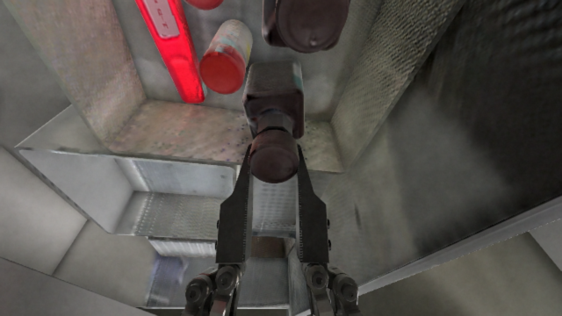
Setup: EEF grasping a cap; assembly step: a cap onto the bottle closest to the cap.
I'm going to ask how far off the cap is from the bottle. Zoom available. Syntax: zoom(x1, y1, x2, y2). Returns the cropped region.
zoom(220, 120, 320, 220)
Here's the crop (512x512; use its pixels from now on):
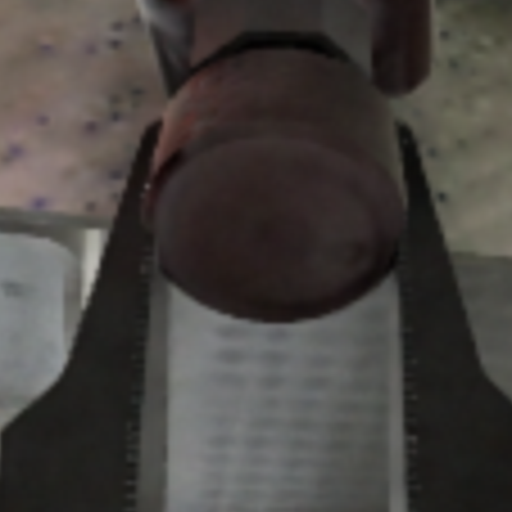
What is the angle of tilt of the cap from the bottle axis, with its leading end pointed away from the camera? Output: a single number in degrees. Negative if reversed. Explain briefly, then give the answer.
If it were straight, the cap would be seen about 46° from end-on
It's seen about 36° from end-on
Its back end leans 46 - 36 = 10° towards the camera, so its leading end points away from the camera
=> 10
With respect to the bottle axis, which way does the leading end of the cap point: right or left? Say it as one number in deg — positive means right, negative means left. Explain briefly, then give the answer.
Leading end at (281,149)
10 mm back along its center line: (278,205)
If it were straight, that would be at (280,216)
The difference has a component of 2.3 px left
At about 9.43 px/mm, that's 2.3 / 9.43 = 0.2 mm
Its back end leans asin(0.2 / 10) = 1° that way, so its leading end points right
=> 1
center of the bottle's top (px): (280,99)
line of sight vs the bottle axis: 43 deg
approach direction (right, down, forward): [-0.01, -0.75, 0.67]
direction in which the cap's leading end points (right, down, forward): [0.01, -0.62, 0.78]
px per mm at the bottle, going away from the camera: 6.2
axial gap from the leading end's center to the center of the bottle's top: 8.2 mm
